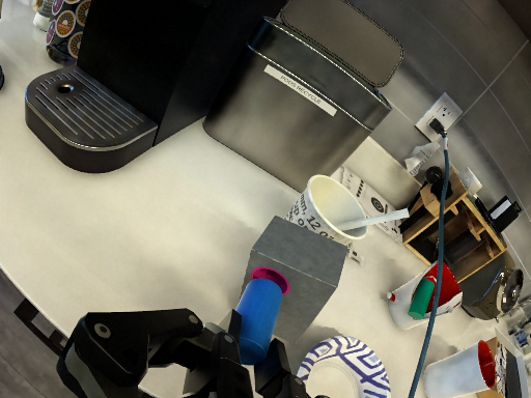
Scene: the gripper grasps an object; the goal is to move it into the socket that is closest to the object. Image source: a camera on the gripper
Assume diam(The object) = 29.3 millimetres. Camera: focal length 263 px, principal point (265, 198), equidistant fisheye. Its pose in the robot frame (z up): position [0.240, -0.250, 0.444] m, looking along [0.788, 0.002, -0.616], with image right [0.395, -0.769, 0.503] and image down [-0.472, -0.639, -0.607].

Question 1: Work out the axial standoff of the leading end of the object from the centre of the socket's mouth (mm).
11.4
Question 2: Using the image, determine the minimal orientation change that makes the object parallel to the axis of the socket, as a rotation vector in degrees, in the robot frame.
[0, -15, -2]
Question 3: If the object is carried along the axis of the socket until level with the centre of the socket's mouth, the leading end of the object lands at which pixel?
(269, 282)
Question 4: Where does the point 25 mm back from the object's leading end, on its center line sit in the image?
(256, 314)
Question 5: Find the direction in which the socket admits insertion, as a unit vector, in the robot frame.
[1.00, 0.00, 0.00]
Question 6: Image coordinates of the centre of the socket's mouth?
(269, 282)
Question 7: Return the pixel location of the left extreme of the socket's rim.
(253, 273)
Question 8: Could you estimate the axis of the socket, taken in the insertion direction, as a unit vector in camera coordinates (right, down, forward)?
[0.39, -0.47, 0.79]
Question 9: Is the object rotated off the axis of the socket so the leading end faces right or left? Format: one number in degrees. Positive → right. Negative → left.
-6
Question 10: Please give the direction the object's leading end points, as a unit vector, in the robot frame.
[0.96, 0.04, -0.27]
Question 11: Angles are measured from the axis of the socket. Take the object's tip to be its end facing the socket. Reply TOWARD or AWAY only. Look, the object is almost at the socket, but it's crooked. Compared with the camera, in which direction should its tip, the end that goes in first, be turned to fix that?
TOWARD
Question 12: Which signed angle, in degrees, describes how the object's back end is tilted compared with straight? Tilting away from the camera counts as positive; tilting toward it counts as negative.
-14°
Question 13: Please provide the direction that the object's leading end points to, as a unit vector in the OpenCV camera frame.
[0.21, -0.32, 0.92]
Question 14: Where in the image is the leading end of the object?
(264, 292)
